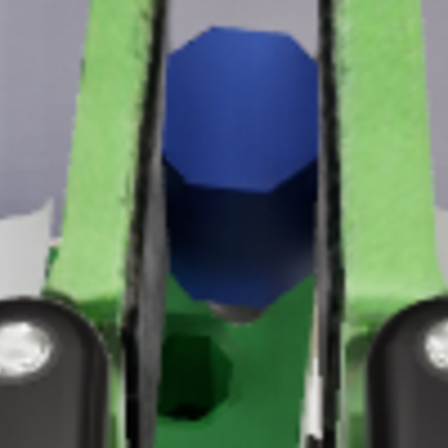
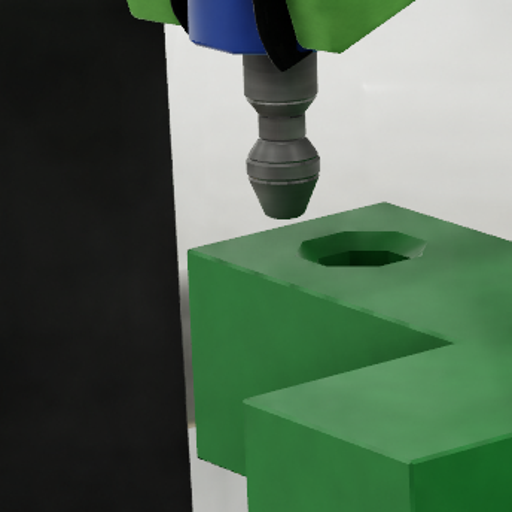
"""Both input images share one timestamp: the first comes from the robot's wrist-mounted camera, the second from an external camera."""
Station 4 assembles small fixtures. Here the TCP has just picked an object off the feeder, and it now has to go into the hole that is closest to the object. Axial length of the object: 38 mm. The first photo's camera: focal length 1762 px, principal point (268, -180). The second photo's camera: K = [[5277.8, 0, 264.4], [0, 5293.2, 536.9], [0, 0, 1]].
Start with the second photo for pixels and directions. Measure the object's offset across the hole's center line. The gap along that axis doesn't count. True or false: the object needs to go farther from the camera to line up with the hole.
False

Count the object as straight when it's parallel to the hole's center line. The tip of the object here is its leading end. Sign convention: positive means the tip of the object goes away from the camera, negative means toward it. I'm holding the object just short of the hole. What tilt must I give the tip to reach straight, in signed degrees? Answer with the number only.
2

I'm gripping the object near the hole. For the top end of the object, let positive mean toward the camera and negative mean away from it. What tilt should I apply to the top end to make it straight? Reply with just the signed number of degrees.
2

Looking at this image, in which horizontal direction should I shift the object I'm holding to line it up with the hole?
To the right.

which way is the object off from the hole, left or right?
left

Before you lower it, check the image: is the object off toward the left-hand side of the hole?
Yes
